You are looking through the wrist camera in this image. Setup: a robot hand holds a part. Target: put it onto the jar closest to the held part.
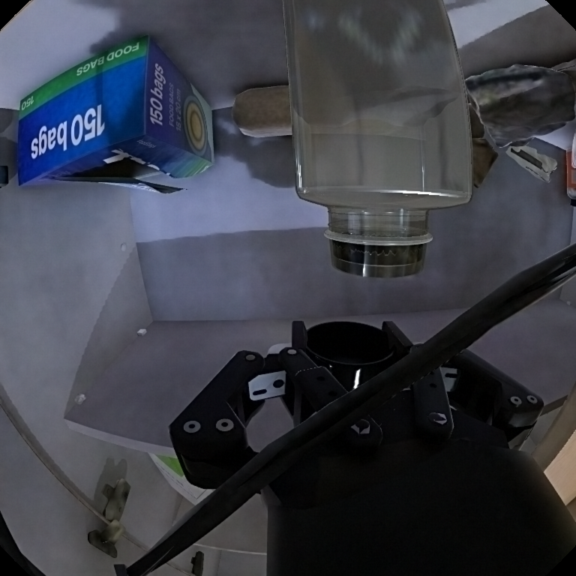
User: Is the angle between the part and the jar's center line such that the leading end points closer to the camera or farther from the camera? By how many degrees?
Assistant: farther, 5°

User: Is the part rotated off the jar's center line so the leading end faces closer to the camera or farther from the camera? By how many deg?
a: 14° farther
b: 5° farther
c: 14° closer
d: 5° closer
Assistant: b

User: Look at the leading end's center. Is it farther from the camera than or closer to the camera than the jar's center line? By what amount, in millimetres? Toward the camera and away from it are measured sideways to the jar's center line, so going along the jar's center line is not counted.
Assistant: closer, 5.9 mm

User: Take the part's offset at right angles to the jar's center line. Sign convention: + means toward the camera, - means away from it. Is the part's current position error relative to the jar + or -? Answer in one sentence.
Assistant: The error is +.

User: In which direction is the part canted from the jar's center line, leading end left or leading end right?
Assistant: right

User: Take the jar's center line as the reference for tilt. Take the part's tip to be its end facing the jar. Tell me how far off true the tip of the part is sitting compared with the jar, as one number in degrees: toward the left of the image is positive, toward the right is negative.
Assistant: -3°

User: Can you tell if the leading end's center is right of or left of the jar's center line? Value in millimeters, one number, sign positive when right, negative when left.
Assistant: -13.1

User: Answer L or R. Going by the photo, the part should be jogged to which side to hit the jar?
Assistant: R

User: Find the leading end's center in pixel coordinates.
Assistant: (349, 339)

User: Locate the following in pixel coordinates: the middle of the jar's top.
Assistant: (377, 264)

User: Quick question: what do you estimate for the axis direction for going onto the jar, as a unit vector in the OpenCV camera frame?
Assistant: [-0.06, -0.94, -0.34]

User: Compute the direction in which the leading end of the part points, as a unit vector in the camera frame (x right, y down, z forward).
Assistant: [0.02, -0.96, -0.28]

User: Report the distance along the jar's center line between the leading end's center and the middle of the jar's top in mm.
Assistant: 42.7 mm

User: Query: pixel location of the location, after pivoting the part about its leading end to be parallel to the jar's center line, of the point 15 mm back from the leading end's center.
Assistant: (348, 361)

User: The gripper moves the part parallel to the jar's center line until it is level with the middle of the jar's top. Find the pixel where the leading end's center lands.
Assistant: (352, 266)

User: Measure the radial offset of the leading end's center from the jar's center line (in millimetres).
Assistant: 14.4 mm
